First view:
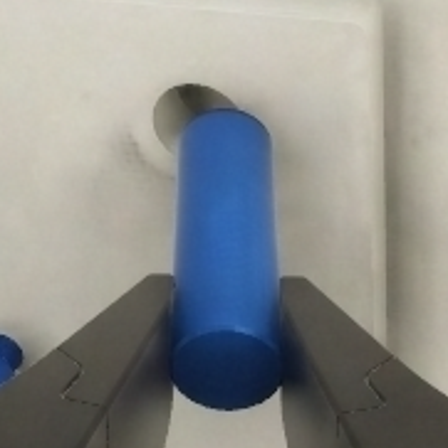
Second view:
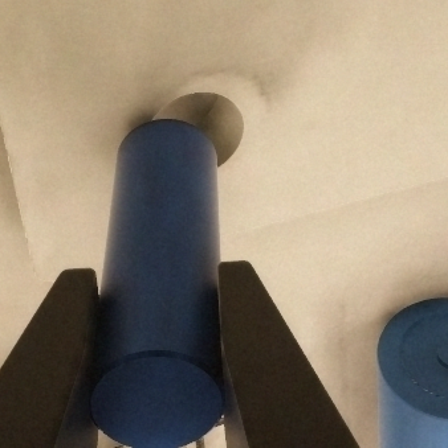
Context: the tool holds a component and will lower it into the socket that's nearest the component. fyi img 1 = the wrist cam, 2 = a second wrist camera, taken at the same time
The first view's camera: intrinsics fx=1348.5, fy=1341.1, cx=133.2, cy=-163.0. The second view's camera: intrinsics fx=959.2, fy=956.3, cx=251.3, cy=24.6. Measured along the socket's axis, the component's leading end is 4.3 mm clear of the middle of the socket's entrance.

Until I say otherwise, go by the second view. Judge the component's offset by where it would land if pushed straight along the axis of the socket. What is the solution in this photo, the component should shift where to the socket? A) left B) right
B

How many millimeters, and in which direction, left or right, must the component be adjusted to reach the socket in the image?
6 mm, right

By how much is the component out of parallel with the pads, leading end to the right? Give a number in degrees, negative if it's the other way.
1

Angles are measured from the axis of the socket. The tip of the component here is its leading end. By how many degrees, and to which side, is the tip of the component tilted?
13° to the right

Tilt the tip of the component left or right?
Left

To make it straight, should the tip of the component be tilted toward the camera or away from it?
The tip should be tilted 8° toward the camera.

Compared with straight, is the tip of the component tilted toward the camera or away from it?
The tip is tilted 8° away from the camera.
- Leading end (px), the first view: [224, 144]
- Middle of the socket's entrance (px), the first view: [198, 126]
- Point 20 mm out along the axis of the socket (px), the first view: [164, 194]
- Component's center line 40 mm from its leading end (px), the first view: [226, 320]
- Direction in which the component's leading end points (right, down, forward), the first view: [0.06, -0.42, 0.90]
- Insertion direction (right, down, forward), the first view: [0.32, -0.36, 0.88]
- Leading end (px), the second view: [167, 159]
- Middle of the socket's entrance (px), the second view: [195, 136]
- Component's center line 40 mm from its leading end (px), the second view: [159, 344]
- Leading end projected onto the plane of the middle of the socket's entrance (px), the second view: [160, 143]
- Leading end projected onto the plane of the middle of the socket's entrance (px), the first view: [231, 130]

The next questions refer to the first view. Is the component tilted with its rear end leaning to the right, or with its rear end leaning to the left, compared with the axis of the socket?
Right

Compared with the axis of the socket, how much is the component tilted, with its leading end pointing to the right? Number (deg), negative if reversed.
-15
